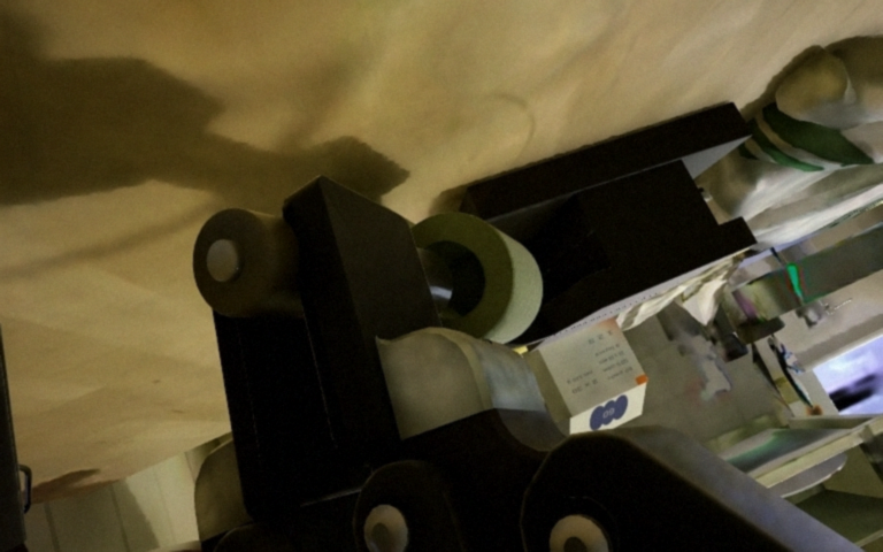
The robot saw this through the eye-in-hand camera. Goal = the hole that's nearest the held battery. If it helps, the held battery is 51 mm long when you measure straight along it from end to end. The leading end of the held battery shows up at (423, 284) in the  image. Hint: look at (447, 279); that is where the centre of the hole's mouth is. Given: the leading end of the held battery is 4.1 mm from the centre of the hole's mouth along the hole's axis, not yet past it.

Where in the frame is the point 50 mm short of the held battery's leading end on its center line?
(235, 268)
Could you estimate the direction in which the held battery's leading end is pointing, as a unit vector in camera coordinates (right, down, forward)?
[0.43, 0.05, 0.90]
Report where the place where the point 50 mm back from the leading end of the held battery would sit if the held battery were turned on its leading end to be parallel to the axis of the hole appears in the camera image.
(262, 249)
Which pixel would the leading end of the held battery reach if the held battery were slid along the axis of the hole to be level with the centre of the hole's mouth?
(431, 285)
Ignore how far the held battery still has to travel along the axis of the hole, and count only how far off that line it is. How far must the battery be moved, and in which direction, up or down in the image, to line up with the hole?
2.1 mm up
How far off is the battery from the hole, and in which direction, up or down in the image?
2.1 mm down
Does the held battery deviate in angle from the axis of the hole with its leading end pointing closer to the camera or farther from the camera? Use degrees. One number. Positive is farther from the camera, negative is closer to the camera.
-4
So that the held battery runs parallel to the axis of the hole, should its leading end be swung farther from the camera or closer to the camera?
Farther
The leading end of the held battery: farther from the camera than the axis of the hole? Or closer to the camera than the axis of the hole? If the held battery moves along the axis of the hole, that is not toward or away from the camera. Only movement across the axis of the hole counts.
Farther
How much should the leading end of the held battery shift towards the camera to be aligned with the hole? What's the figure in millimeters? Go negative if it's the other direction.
3.1
